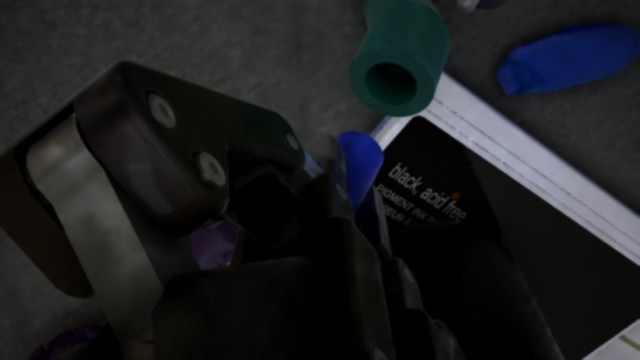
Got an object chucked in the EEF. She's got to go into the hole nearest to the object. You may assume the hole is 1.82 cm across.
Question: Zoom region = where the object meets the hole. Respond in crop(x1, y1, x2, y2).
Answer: crop(270, 20, 440, 190)
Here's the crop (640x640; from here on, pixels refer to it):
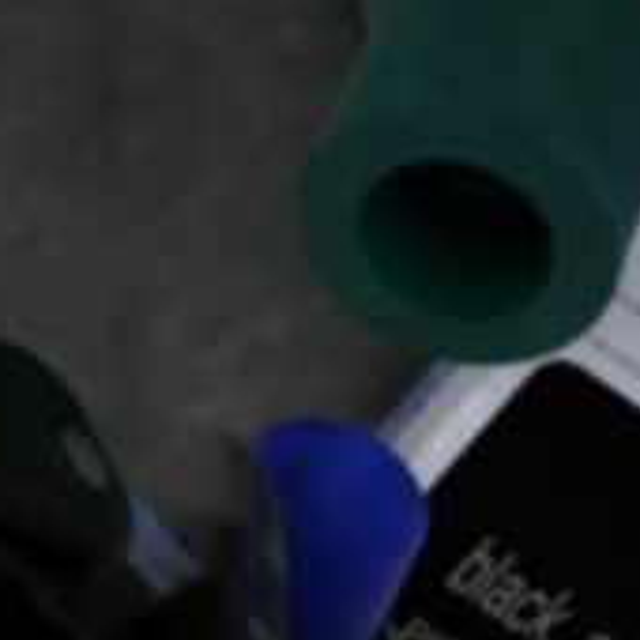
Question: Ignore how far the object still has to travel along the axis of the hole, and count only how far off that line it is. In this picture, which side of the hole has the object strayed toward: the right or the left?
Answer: It has strayed toward the left.
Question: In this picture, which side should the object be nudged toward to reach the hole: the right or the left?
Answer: It should be nudged toward the right.
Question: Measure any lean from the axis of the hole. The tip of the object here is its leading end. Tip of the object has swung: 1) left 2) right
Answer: 2
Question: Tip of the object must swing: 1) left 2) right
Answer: 1
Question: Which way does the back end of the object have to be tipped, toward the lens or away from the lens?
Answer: Away from the lens
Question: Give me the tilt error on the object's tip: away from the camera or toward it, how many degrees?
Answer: Away from the camera, 4°
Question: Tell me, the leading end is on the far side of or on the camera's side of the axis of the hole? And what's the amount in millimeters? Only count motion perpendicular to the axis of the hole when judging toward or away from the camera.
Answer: Far side, 8.7 mm
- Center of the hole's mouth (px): (453, 242)
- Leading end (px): (334, 494)
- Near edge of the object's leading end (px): (363, 427)
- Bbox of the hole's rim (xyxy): [356, 160, 554, 320]
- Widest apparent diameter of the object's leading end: 199 px
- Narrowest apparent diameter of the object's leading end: 139 px
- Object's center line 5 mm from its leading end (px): (313, 531)
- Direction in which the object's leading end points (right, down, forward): [0.40, -0.66, 0.64]
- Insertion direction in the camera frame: [0.34, -0.73, 0.59]
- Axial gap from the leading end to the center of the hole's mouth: 25.1 mm
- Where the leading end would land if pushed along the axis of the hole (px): (415, 303)
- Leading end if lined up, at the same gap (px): (372, 436)
